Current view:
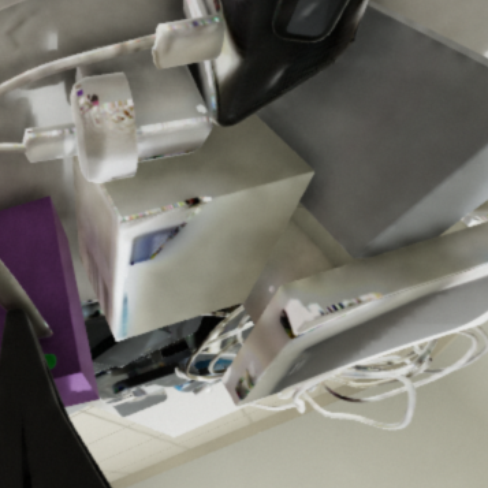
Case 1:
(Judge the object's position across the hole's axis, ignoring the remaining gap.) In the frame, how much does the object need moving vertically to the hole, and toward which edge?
10 mm, toward the bottom edge
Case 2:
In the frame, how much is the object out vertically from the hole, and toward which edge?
10 mm, toward the top edge
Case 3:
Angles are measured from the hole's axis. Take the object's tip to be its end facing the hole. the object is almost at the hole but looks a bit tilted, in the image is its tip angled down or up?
its tip is angled up.
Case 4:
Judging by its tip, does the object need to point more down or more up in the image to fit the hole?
down
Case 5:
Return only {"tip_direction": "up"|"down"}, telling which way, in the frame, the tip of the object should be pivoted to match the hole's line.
{"tip_direction": "down"}
